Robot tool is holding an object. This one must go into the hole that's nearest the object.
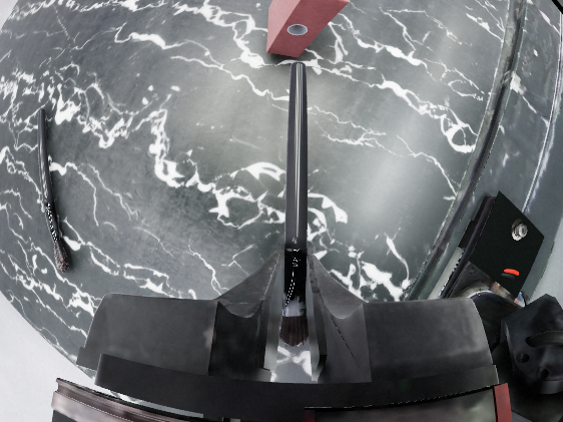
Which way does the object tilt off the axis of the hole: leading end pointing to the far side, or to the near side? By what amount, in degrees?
0°
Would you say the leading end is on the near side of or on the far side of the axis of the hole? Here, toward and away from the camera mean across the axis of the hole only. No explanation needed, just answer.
near side
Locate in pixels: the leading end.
(298, 62)
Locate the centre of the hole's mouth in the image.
(297, 29)
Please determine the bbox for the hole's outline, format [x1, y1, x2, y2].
[288, 25, 306, 34]
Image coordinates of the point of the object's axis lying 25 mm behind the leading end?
(298, 100)
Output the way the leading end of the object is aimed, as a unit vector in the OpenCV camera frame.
[0.01, -0.99, -0.14]
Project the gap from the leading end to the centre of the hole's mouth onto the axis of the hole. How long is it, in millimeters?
28 mm
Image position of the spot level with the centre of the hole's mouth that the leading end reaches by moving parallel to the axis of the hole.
(298, 25)
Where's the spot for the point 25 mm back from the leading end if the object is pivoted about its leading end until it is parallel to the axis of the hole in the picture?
(298, 100)
